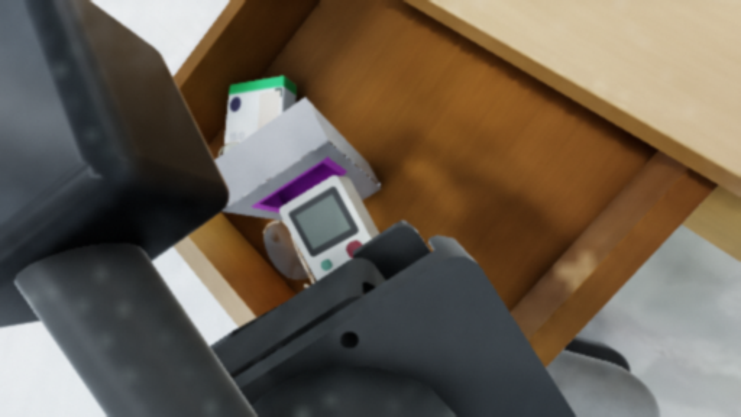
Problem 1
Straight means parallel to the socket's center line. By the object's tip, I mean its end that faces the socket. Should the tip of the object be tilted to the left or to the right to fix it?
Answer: The tip should be tilted to the right.

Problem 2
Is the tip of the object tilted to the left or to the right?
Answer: The tip is tilted to the left.

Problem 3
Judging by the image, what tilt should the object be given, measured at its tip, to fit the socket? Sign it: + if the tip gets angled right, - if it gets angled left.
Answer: 2°

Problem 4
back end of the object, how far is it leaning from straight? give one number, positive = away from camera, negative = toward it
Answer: +11°

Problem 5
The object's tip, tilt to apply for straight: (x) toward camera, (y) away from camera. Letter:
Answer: y

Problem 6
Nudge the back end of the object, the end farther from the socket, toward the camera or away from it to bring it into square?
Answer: Toward the camera

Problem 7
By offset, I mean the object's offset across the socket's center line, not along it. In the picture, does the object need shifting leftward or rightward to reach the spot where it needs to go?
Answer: It needs shifting leftward.
